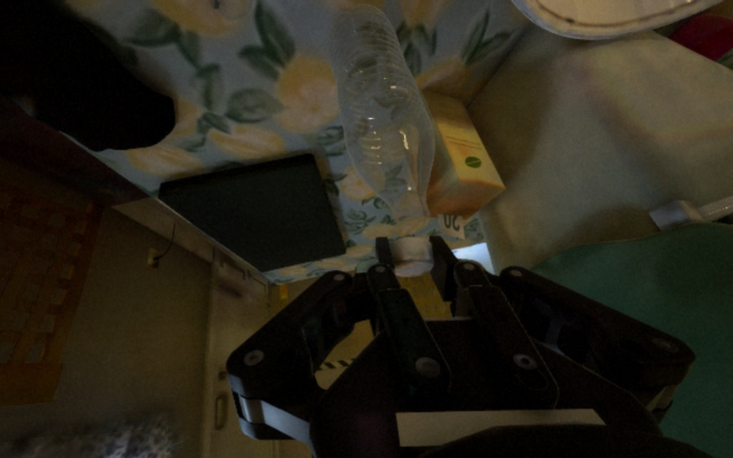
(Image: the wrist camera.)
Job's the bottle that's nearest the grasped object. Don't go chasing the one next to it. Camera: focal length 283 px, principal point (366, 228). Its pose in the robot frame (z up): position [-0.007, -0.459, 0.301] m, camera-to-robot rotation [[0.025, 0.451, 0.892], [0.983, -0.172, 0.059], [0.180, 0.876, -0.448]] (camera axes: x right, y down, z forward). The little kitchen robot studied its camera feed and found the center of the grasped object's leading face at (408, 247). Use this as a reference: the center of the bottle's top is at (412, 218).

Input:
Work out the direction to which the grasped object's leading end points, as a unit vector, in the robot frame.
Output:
[0.05, 0.15, -0.99]
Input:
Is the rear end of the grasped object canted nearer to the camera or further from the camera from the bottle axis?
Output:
Nearer
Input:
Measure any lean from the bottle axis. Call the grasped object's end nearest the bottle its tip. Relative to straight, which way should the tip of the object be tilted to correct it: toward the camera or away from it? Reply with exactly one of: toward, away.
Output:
toward
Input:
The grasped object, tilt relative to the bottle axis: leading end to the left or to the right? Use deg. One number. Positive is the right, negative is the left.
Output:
+8
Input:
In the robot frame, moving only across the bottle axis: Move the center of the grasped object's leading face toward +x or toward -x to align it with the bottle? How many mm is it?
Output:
1 mm -x
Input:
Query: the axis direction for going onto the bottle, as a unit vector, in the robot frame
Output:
[0.00, 0.00, -1.00]
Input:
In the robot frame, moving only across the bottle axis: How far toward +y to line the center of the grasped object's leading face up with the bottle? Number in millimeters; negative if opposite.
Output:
+7
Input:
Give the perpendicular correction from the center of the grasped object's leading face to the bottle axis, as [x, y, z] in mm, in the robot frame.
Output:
[-1.0, 7.3, 0.0]
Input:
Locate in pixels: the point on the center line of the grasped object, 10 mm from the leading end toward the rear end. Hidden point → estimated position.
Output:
(409, 262)
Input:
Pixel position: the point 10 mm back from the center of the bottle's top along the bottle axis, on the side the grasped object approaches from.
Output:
(416, 232)
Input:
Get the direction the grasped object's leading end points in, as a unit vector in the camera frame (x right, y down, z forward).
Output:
[-0.03, -0.87, 0.50]
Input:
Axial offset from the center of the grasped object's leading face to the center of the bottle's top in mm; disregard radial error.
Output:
18 mm
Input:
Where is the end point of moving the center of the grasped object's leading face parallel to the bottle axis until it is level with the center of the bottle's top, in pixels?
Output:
(400, 220)
